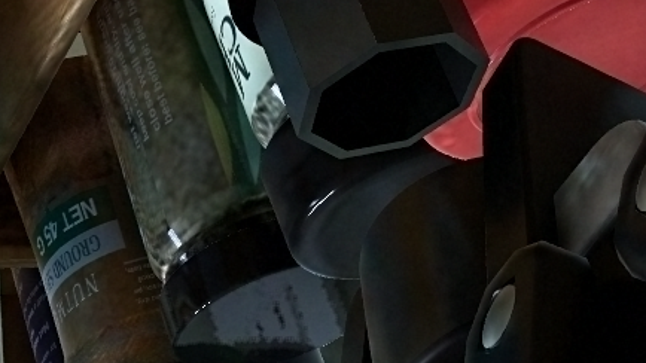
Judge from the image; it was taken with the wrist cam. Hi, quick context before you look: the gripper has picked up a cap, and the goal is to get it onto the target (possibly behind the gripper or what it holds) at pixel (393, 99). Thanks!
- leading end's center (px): x=488, y=255
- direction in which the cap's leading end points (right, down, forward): [-0.16, -0.69, 0.71]
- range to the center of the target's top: 13.8 cm
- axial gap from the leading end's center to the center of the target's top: 20 mm
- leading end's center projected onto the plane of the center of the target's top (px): x=420, y=98
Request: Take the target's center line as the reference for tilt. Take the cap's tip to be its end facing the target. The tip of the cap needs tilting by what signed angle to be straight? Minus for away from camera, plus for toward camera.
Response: +22°
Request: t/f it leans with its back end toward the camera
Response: true
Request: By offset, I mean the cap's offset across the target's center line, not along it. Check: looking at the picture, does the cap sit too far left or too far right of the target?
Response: Too far right
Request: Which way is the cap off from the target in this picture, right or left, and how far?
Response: Right, 3 mm
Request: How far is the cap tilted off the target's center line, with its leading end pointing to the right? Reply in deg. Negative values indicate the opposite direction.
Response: 5
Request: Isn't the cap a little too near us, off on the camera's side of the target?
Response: No
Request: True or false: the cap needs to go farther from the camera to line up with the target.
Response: False
